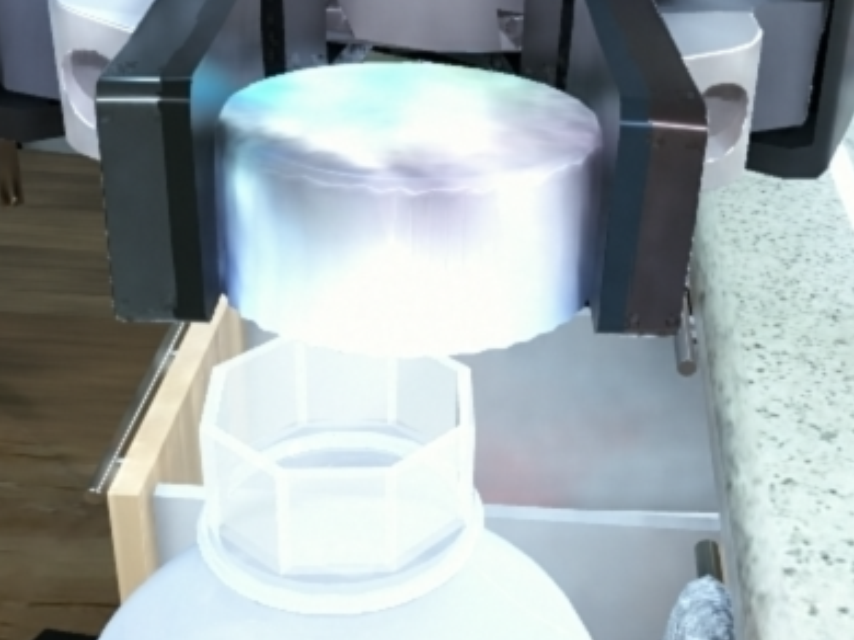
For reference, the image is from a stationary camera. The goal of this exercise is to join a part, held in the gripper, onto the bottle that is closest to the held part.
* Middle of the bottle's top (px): (341, 397)
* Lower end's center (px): (410, 272)
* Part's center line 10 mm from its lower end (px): (411, 168)
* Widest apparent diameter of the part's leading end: 379 px
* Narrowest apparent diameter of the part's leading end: 157 px
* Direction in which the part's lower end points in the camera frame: [-0.08, 0.89, 0.45]
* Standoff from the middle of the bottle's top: 18.6 mm
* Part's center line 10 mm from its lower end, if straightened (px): (412, 171)
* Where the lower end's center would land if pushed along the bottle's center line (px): (408, 438)
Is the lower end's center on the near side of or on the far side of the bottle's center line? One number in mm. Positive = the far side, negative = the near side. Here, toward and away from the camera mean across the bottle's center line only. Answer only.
-7.3
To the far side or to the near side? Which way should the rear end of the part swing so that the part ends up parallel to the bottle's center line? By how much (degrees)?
4° to the near side
